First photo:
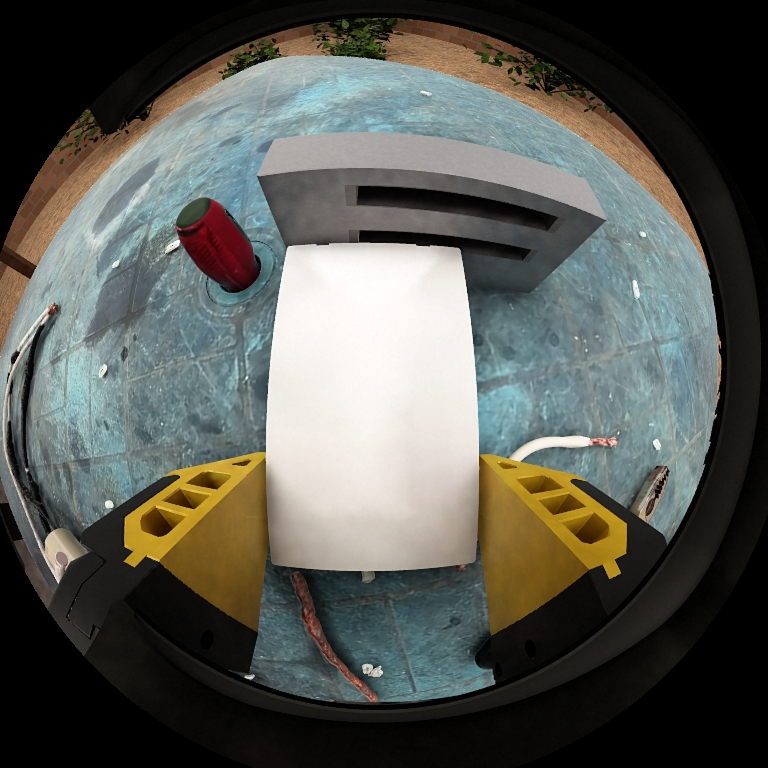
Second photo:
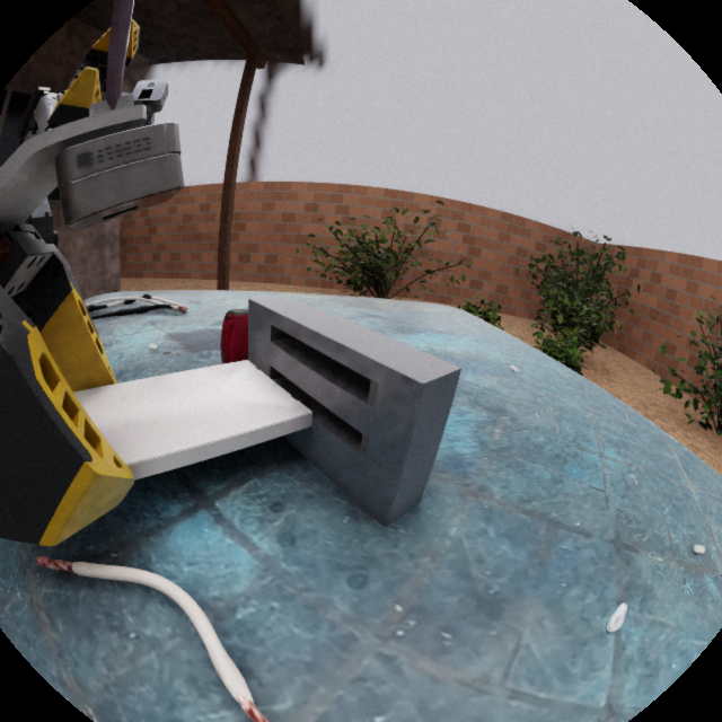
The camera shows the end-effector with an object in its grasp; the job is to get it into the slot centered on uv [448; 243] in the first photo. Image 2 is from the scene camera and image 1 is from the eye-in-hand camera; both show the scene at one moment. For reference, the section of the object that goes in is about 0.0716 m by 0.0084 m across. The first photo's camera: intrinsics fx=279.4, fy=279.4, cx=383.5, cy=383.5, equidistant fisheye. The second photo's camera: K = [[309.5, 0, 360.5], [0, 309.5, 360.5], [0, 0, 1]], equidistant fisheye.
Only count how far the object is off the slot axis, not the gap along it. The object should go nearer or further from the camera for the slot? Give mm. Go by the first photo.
Nearer, 1.1 mm.
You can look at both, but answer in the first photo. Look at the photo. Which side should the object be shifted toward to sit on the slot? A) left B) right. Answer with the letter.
B
